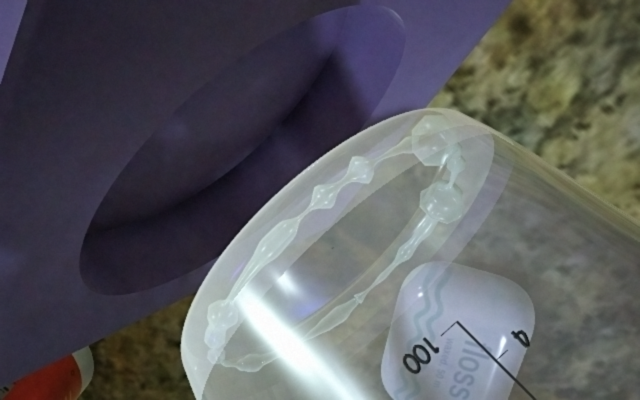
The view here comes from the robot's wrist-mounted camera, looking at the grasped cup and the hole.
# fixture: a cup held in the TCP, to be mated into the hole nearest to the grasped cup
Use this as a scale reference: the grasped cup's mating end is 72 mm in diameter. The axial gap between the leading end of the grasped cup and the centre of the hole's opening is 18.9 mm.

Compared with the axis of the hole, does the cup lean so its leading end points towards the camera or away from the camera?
away
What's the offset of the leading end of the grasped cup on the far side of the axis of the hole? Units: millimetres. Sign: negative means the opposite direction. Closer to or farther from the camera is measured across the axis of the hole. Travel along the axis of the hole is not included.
4.7
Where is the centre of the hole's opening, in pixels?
[255, 162]
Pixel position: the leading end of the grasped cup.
[327, 240]
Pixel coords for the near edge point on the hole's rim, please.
[194, 92]
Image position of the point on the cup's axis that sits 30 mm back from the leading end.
[439, 364]
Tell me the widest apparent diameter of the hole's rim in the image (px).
412 px
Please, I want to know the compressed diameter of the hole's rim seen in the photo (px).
146 px
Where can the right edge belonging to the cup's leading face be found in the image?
[455, 124]
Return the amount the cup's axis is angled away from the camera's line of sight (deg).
70°
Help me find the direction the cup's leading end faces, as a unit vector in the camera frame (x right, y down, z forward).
[-0.63, -0.68, 0.39]
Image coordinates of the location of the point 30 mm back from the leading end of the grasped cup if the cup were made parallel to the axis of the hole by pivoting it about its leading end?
[438, 367]
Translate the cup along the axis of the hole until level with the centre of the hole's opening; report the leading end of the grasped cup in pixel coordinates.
[263, 167]
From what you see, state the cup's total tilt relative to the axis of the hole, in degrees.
8°
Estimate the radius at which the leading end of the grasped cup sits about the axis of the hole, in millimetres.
4.7 mm
